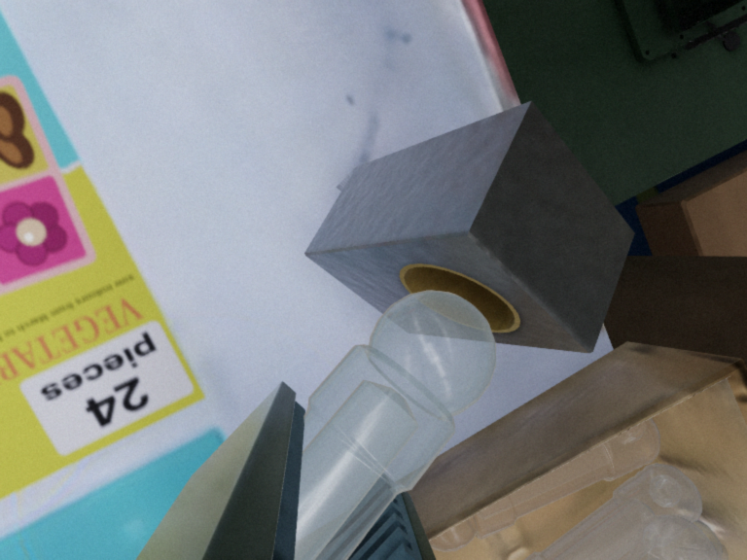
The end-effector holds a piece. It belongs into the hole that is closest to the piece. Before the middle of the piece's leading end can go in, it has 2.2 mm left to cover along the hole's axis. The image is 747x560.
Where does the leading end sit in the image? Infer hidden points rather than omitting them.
[469, 307]
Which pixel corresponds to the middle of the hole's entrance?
[457, 300]
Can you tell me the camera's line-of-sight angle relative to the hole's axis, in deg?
69 degrees
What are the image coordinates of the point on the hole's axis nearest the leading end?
[453, 309]
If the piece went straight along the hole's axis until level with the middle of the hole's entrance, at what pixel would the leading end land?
[473, 297]
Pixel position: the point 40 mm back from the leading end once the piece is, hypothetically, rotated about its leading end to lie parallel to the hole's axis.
[375, 513]
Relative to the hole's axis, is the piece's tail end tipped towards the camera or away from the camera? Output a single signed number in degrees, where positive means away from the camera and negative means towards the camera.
1
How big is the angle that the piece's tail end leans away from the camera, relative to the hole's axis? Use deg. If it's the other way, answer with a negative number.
1
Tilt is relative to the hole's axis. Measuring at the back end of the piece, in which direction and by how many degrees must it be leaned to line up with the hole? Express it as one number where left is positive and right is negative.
-14°
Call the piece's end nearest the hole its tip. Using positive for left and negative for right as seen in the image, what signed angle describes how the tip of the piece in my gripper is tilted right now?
-14°
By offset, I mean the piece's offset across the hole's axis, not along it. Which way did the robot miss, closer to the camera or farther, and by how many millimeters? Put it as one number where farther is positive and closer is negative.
-5.0 mm
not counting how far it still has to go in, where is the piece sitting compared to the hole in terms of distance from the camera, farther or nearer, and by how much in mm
nearer, 5.0 mm
